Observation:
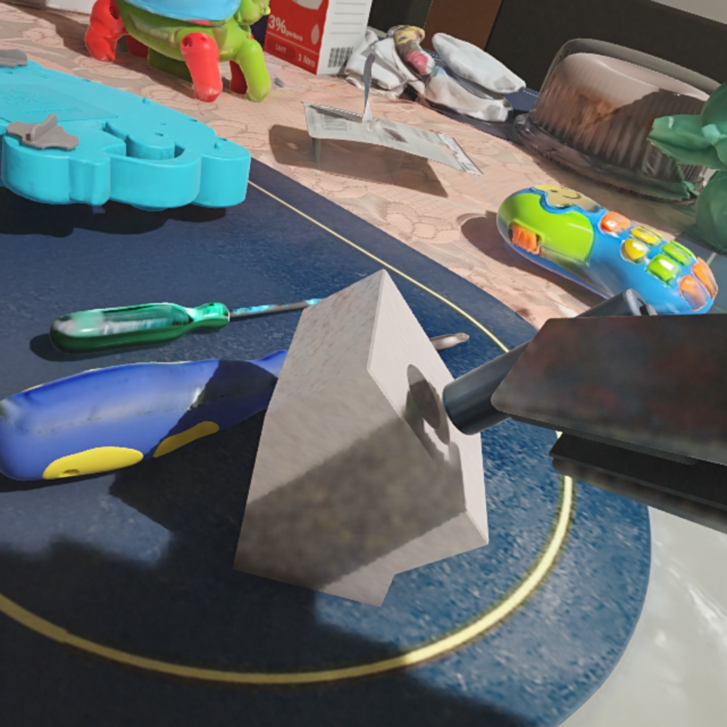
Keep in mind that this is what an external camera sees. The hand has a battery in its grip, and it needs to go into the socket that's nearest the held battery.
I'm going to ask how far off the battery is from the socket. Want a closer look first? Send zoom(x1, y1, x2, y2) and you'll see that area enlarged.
zoom(360, 290, 560, 490)
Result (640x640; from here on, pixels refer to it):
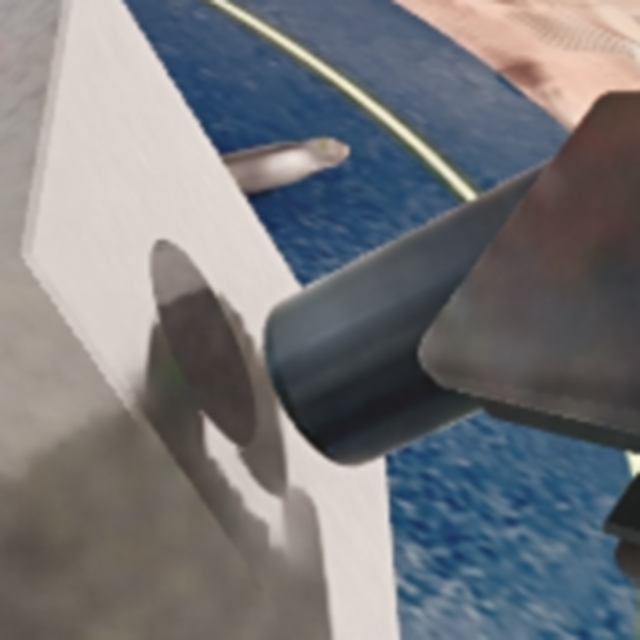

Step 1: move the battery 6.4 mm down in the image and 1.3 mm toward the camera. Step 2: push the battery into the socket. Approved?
Not yet. That move goes the wrong way. Tilt the battery's tail end 4° down in the image and 14° away from the camera, pivoting on its leading end. Move the battery 6.4 mm up in the image and 1.3 mm toward the camera. Then slide it straight in.

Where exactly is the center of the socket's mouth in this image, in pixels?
(204, 341)

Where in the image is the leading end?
(315, 385)

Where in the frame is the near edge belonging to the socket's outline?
(171, 353)

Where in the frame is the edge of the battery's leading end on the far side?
(353, 366)

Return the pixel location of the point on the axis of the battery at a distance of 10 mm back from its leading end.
(421, 333)

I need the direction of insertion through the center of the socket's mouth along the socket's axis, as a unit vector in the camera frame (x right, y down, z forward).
[-0.85, 0.39, 0.35]

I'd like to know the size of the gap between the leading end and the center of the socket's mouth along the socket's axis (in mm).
6.4 mm

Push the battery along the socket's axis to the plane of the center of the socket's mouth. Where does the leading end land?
(240, 416)

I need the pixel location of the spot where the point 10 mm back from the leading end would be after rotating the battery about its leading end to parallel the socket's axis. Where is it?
(435, 337)
